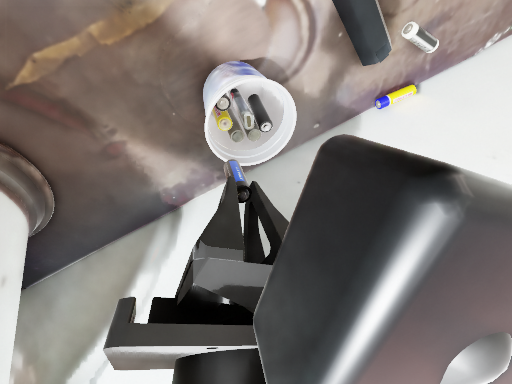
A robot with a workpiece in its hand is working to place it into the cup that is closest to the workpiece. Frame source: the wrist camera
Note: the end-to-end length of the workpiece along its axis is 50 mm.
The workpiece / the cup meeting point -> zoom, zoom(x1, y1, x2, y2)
zoom(120, 0, 380, 260)
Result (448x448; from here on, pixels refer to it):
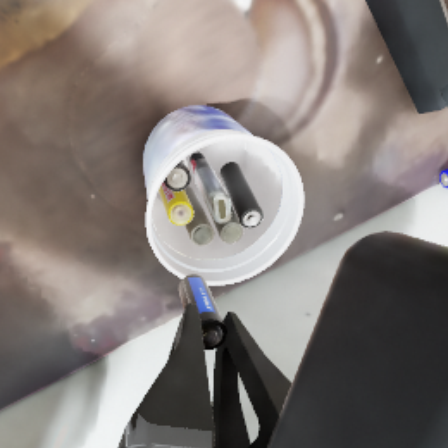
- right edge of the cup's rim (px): [299, 188]
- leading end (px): [192, 287]

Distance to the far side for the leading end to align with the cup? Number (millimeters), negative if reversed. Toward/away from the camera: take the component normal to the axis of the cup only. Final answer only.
-13.0
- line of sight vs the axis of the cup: 33.4°

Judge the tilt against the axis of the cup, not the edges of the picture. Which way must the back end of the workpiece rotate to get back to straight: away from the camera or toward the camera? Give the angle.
Away from the camera, 15.7°
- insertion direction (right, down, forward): [-0.28, -0.68, 0.68]
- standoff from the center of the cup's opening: 20.7 mm
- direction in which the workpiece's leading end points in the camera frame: [-0.22, -0.48, 0.85]
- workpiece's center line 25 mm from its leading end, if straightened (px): [204, 320]
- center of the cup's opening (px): [228, 220]
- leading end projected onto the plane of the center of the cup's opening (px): [184, 263]
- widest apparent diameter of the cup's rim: 157 px
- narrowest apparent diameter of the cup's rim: 133 px

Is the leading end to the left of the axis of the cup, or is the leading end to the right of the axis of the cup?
left

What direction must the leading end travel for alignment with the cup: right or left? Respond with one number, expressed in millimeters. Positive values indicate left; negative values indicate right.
-29.7
